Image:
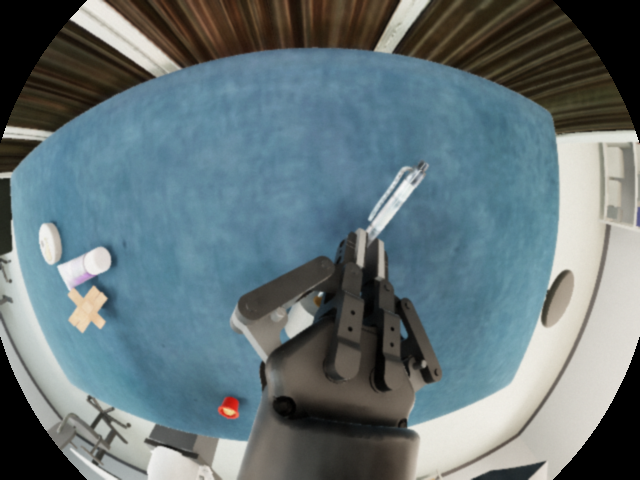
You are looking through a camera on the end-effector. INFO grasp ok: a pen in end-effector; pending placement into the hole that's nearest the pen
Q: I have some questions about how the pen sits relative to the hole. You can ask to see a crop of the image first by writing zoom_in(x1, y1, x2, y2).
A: zoom_in(270, 260, 370, 360)
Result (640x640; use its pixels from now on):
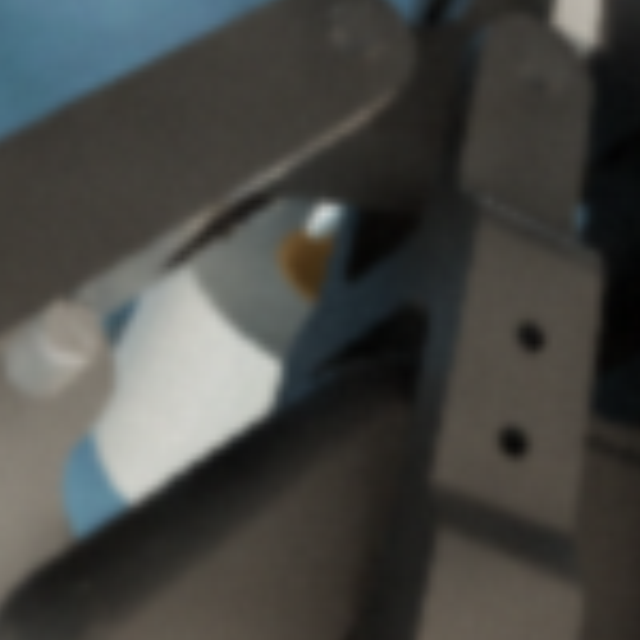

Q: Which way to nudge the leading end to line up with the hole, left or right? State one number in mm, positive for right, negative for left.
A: 4.7

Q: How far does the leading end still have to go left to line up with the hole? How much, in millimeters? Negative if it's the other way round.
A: -4.7

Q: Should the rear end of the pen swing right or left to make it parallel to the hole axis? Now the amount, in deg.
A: Hard to tell from this view: probably between 13° left and 17° right. A closer look or another angle would help.

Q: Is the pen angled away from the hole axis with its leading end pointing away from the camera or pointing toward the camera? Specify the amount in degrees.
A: Hard to tell from this view: somewhere between 5° toward and 25° away. I'd look again from closer, or from another side.
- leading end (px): [317, 230]
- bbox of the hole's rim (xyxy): [286, 236, 375, 306]
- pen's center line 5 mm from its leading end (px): [334, 209]
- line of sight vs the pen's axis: 50°
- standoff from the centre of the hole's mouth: 7.5 mm
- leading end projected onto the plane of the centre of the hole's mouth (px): [297, 265]
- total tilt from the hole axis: 9°
